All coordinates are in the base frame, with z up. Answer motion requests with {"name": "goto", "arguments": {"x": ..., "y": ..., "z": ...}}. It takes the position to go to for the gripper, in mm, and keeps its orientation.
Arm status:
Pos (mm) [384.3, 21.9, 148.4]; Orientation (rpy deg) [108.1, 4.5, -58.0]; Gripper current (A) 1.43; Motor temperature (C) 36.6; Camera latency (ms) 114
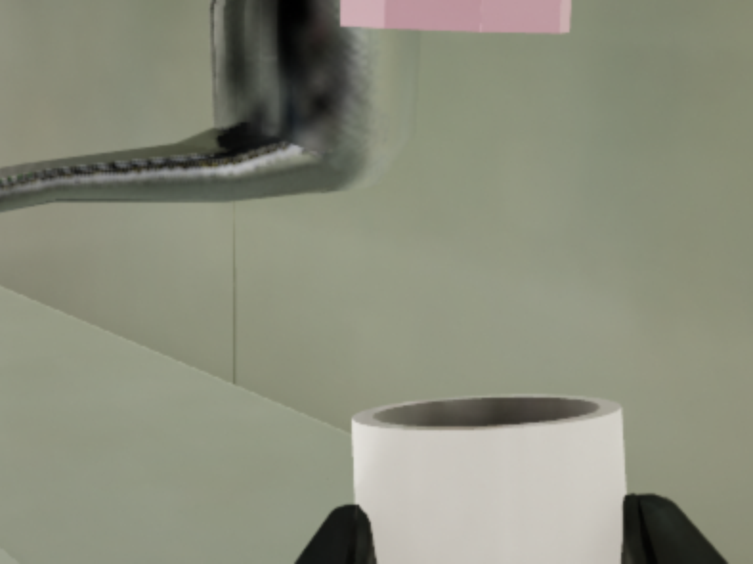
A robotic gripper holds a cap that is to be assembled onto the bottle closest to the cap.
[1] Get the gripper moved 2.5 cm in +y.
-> {"name": "goto", "arguments": {"x": 384.3, "y": 46.9, "z": 148.4}}
